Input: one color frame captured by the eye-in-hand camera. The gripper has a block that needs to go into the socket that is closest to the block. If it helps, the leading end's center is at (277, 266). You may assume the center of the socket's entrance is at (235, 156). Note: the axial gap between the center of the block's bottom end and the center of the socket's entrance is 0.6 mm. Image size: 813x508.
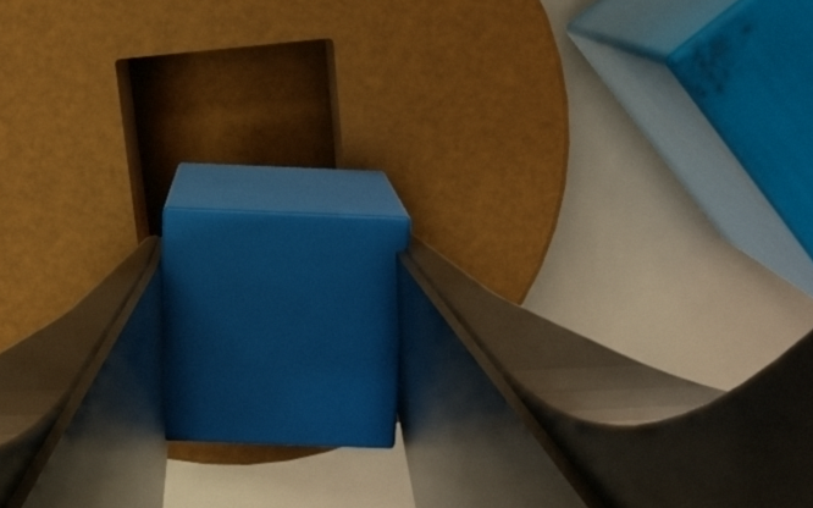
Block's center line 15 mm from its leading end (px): (279, 297)
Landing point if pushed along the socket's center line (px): (276, 265)
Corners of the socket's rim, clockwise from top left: (114, 59), (333, 37), (350, 249), (141, 270)
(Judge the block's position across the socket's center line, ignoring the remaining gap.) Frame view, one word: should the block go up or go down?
up
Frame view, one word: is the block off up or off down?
down
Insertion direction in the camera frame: [-0.03, -0.22, 0.97]
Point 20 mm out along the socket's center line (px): (234, 188)
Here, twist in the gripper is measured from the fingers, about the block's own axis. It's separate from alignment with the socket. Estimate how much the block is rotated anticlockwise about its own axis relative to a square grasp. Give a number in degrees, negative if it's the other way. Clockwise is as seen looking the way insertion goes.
-5.1
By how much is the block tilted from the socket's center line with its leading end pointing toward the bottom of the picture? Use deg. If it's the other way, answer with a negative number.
0.9
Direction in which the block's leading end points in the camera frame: [-0.01, -0.21, 0.98]
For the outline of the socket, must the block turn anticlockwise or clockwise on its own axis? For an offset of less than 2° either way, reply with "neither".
Anticlockwise
